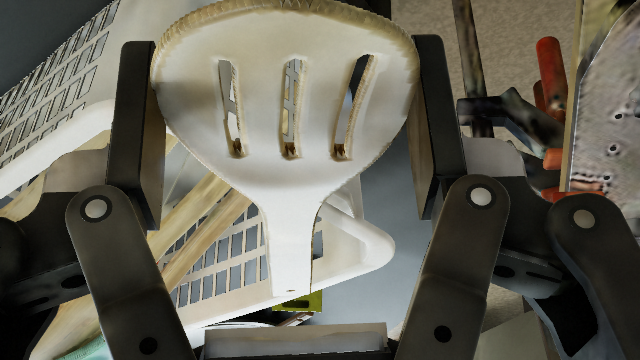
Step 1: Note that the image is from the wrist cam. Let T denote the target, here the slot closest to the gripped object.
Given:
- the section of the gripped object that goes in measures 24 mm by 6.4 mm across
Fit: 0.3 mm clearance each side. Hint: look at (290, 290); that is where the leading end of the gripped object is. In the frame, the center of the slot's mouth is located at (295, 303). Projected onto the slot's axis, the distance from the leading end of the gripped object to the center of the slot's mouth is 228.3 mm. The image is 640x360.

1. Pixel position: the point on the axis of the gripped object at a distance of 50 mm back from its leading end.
(291, 274)
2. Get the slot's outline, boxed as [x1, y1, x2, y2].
[281, 299, 309, 308]
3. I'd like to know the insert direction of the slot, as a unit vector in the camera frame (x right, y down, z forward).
[-0.02, 0.18, 0.98]
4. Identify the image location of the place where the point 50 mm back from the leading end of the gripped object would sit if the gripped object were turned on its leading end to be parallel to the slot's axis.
(288, 288)
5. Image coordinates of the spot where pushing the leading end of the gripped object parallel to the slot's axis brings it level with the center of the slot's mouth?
(296, 297)
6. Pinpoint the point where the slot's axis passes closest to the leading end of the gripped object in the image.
(288, 301)
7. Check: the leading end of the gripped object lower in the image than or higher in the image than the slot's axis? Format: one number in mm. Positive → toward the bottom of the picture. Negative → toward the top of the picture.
-6.1
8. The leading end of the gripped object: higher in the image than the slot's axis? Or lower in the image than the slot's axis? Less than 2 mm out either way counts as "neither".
Higher
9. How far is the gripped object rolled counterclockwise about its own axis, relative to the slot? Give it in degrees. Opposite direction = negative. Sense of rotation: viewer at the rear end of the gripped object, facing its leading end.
5
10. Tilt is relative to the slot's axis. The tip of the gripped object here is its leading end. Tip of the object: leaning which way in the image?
Left
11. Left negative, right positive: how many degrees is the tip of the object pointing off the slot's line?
-2°
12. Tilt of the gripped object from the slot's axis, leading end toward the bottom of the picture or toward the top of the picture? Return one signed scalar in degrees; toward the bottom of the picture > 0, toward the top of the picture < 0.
8
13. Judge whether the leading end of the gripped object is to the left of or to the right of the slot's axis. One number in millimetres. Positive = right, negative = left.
0.8
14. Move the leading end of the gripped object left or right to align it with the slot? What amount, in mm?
Left, 0.8 mm
